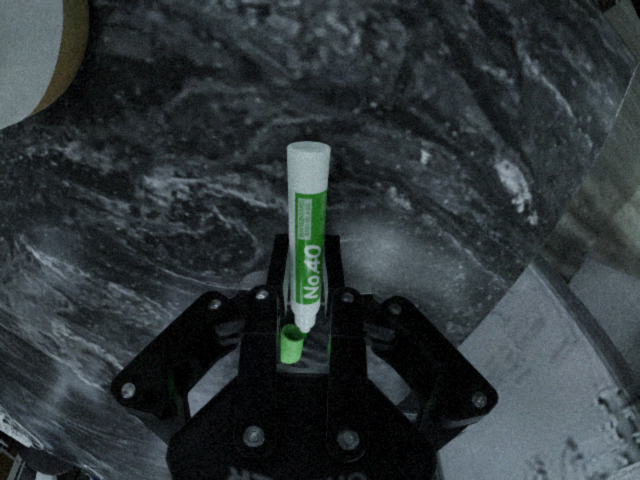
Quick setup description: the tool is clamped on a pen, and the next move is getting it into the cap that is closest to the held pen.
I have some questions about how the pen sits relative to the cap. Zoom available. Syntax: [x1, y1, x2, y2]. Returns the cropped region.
[250, 280, 350, 380]
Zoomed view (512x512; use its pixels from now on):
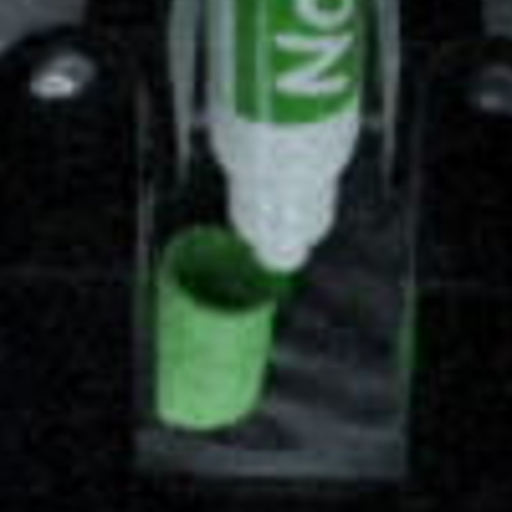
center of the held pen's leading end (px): (280, 284)
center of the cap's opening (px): (221, 269)
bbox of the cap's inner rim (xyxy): [172, 232, 270, 308]
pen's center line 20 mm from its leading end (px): (282, 169)
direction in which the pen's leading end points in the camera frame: [-0.04, 0.85, 0.53]
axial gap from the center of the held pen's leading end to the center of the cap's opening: 8.3 mm
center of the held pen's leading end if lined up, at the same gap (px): (234, 226)
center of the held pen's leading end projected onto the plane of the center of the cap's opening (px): (266, 326)
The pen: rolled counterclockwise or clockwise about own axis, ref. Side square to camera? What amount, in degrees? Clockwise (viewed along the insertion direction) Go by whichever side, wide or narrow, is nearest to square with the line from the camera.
Hard to tell from this view: probably between 26° clockwise and 4° counterclockwise. I'd look again from closer, or from another side.
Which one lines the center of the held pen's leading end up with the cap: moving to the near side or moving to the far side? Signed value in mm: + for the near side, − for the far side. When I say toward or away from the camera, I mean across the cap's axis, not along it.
-7.1
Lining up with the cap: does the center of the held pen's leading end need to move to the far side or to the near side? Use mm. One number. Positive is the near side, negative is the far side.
-7.1
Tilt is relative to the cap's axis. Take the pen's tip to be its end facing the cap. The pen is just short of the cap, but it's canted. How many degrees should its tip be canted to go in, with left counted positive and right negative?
+11°
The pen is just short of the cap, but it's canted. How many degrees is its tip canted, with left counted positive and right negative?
-11°
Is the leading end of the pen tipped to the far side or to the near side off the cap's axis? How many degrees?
3° to the far side
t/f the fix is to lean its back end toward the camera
false
